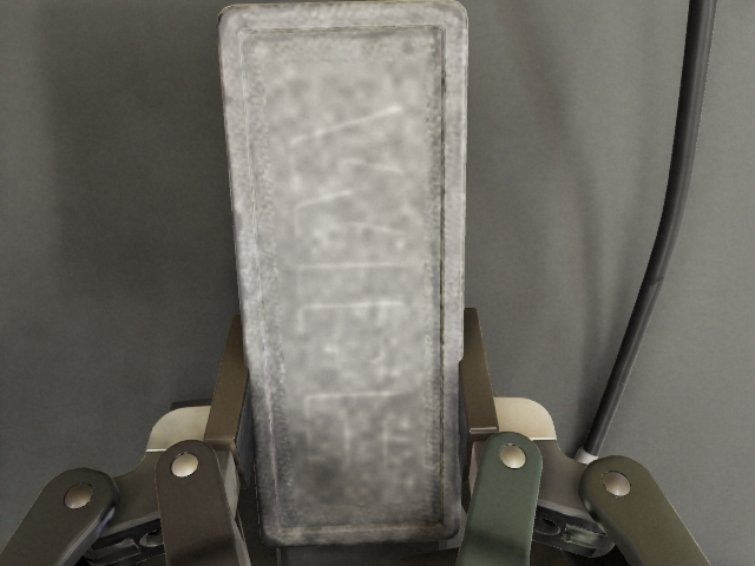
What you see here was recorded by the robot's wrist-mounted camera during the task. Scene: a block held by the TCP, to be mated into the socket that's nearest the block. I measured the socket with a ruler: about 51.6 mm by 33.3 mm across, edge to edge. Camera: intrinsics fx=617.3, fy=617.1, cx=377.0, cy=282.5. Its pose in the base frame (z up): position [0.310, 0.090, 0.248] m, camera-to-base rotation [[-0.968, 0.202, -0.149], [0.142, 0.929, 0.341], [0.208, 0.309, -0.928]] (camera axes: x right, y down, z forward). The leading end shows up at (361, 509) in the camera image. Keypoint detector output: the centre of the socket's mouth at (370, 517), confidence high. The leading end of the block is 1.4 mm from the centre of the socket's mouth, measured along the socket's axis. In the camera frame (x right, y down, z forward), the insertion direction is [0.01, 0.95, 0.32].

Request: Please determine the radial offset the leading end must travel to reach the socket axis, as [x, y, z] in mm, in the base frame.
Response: [-2.1, 0.3, 1.9]

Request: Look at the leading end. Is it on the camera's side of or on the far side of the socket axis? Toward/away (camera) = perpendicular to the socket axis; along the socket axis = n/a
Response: far side

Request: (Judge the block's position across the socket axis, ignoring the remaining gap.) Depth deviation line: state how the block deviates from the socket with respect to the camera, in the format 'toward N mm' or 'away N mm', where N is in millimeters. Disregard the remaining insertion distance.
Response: away 2 mm

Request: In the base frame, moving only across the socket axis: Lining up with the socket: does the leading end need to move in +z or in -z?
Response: +z

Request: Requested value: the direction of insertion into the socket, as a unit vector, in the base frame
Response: [0.13, 0.99, 0.00]

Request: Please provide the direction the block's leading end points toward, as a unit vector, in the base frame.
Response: [0.13, 0.99, 0.06]

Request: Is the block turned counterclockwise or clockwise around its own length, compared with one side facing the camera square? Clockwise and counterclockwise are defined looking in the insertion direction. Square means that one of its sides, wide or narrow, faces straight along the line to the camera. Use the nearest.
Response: clockwise

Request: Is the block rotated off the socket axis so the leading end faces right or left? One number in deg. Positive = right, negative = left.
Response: +0.7

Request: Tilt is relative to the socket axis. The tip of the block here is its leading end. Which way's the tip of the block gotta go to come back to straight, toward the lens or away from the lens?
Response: Away

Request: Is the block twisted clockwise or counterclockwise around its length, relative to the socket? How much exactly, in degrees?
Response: 10.9° clockwise

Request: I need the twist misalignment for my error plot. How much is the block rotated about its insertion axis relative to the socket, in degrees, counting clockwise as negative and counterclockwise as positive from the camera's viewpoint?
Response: -10.9°

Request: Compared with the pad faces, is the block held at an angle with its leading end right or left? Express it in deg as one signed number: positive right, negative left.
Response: +0.4

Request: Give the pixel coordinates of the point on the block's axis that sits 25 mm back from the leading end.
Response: (358, 426)

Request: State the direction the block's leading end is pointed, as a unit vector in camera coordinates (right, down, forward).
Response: [0.03, 0.96, 0.26]

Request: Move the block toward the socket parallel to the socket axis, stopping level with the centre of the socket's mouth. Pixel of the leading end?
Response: (361, 513)
